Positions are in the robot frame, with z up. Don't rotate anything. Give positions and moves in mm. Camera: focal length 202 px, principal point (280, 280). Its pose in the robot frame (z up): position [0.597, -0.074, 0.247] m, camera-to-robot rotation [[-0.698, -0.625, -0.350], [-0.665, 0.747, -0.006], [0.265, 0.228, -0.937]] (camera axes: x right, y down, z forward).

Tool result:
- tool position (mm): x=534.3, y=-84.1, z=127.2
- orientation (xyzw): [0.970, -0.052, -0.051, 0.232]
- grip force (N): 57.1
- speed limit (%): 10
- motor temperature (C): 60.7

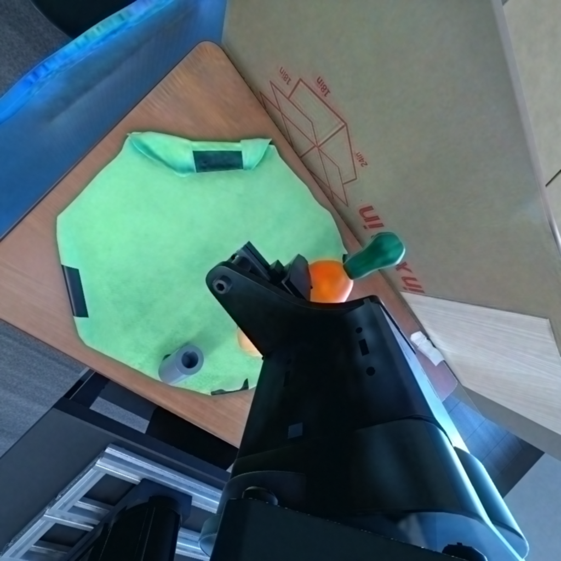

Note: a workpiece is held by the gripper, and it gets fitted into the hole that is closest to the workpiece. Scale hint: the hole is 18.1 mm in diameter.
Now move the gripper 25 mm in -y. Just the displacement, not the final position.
x=0.0, y=-25.0, z=0.0

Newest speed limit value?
10%
